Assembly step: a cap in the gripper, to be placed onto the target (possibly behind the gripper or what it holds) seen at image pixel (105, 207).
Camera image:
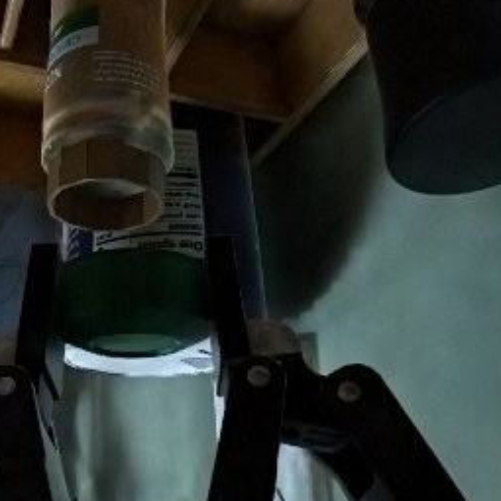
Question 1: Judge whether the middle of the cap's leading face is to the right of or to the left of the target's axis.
Right
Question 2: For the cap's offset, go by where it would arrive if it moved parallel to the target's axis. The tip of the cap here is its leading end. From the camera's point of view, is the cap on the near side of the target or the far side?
The near side.
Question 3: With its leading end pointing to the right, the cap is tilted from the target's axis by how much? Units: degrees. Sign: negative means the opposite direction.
0.3
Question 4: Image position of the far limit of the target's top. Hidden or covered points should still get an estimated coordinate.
(107, 232)
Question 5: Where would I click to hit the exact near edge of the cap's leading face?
(135, 246)
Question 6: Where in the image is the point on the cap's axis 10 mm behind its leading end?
(134, 314)
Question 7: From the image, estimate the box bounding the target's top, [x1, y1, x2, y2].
[46, 178, 165, 232]
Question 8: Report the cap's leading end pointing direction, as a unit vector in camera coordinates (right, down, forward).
[-0.02, -0.82, 0.57]
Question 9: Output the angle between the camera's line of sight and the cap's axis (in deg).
68.9°
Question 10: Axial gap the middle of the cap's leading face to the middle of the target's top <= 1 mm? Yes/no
No
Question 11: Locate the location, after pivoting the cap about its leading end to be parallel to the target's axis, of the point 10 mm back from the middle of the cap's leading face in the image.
(134, 315)
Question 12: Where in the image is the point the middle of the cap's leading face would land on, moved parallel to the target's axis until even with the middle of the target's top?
(131, 193)
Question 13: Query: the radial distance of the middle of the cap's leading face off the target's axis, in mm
11.5 mm
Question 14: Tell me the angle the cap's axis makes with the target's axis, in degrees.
1.2°
